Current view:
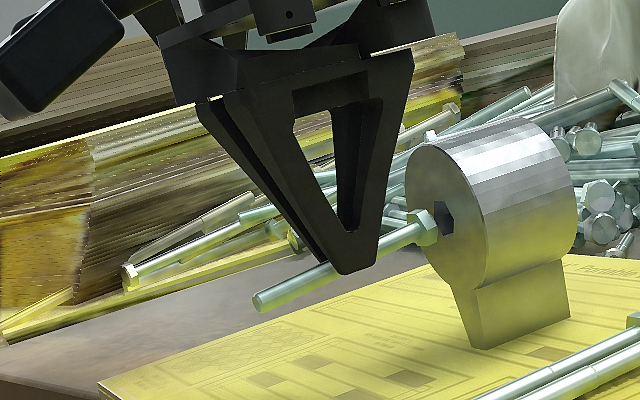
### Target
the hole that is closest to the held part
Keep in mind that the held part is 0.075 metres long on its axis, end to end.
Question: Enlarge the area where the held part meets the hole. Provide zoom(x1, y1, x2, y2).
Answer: zoom(300, 110, 490, 300)
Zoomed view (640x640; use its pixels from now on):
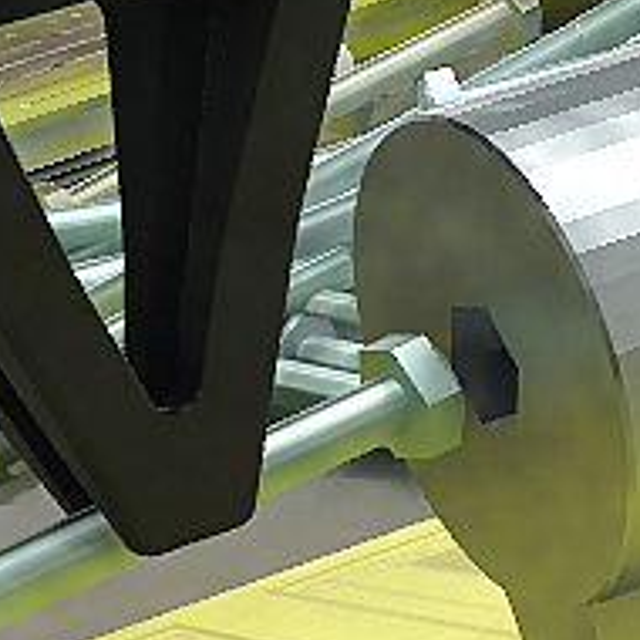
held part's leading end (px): x=431, y=386
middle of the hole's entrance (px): x=483, y=366
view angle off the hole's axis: 63 degrees
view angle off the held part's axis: 62 degrees
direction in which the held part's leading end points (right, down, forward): [0.84, -0.36, 0.40]
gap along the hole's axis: 6.6 mm
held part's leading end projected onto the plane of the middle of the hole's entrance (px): x=482, y=369
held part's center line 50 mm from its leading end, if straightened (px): x=34, y=523
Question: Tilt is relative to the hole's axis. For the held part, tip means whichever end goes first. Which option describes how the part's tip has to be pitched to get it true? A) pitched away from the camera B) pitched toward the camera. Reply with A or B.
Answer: B
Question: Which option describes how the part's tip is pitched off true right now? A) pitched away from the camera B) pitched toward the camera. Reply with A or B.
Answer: A
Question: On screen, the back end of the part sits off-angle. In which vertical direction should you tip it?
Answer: Up
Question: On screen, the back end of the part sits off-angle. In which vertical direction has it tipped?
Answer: Down
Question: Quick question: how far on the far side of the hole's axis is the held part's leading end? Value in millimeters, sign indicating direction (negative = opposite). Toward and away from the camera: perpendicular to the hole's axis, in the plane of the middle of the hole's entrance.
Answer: 0.6
